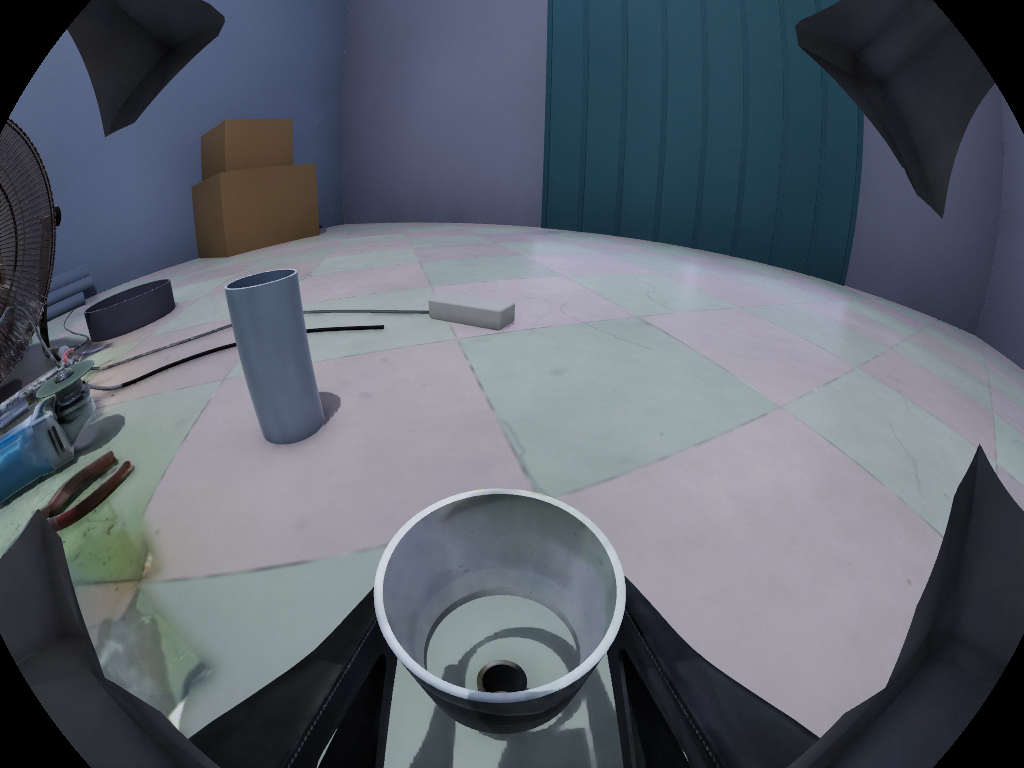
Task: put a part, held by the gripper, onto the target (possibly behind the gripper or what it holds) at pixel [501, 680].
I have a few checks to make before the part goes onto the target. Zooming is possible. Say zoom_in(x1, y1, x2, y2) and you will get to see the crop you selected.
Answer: zoom_in(360, 478, 650, 768)
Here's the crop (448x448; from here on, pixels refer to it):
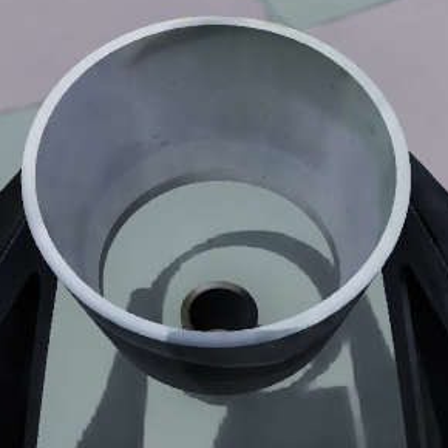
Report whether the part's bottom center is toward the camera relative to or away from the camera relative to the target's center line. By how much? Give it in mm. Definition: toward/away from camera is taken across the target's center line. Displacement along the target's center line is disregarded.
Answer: away, 3 mm
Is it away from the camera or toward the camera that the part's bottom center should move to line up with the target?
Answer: toward
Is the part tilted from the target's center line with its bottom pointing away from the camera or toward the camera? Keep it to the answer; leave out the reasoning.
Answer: away
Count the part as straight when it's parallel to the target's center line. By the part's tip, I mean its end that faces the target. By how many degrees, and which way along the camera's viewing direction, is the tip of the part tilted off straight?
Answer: 5.1° away from the camera
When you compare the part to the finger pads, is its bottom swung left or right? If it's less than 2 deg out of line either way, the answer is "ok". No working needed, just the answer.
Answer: ok
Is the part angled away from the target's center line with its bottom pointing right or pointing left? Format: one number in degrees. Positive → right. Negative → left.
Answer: 0.9
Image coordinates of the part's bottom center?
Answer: (219, 278)
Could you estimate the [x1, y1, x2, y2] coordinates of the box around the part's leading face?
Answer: [94, 174, 345, 395]
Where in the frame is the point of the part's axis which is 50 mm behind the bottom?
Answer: (216, 182)
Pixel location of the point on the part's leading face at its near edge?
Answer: (218, 395)
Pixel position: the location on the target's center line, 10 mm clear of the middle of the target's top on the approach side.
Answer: (219, 299)
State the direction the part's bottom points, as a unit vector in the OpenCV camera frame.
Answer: [-0.01, 0.84, 0.54]
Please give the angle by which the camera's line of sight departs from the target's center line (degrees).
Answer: 18.9 deg
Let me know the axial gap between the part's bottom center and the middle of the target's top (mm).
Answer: 16 mm
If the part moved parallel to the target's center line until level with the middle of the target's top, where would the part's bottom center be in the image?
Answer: (219, 302)
